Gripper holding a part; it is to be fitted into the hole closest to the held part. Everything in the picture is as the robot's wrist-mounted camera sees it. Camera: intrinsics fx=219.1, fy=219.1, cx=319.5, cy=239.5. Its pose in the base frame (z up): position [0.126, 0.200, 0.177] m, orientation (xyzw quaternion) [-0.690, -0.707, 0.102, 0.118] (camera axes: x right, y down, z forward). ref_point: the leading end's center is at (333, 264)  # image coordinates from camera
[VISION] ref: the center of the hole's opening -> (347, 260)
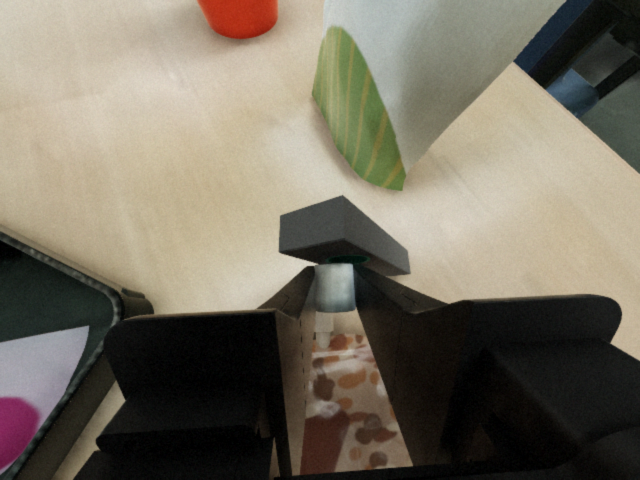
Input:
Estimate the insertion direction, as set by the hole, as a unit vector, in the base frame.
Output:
[-1.00, -0.03, 0.00]

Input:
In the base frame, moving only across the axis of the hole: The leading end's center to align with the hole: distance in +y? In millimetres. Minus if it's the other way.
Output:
7.7

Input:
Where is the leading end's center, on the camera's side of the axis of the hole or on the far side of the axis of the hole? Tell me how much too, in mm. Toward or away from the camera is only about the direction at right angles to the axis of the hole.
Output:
Can't tell exactly from this view: somewhere between 9.0 mm to the camera's side and 2.0 mm to the far side. I'd look again from closer, or from another side.

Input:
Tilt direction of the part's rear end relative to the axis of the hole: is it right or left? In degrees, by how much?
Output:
right, 1°

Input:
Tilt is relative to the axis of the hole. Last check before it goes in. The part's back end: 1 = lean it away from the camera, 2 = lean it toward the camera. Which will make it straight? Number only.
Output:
2

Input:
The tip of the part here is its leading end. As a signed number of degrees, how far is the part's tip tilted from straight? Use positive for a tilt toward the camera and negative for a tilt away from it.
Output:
+6°
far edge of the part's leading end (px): (333, 266)
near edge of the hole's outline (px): (348, 255)
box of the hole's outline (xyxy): [328, 255, 367, 264]
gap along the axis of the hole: 3.0 mm
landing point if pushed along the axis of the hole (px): (333, 258)
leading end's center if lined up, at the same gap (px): (347, 265)
